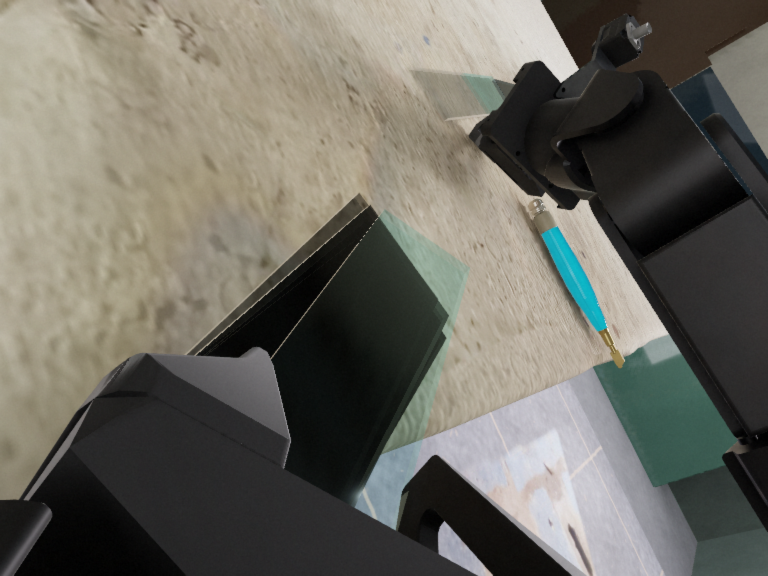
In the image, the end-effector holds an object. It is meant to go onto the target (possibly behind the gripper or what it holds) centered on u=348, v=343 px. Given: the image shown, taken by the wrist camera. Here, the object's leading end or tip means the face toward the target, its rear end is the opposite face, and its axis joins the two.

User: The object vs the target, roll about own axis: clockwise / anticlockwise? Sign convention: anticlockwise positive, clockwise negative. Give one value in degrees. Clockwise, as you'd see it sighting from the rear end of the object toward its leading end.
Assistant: 4
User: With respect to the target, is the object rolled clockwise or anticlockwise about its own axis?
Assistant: anticlockwise
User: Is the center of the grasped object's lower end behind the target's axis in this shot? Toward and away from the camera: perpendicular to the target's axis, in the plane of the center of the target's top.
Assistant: yes
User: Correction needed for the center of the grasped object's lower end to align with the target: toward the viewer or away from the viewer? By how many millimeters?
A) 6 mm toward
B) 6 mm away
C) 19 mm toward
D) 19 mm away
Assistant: A
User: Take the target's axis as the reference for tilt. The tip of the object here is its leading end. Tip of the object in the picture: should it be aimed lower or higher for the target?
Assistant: higher
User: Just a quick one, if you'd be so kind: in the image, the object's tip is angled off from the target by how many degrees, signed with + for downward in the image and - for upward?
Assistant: +14°
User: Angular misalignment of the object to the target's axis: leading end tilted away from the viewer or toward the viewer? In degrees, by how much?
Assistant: away, 1 degree
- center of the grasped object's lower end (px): [384, 324]
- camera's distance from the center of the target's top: 20.3 cm
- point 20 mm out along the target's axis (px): [391, 320]
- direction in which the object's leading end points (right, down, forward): [-0.59, 0.64, 0.49]
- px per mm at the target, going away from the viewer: 1.7
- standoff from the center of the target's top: 13 mm
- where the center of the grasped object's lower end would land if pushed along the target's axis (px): [357, 339]
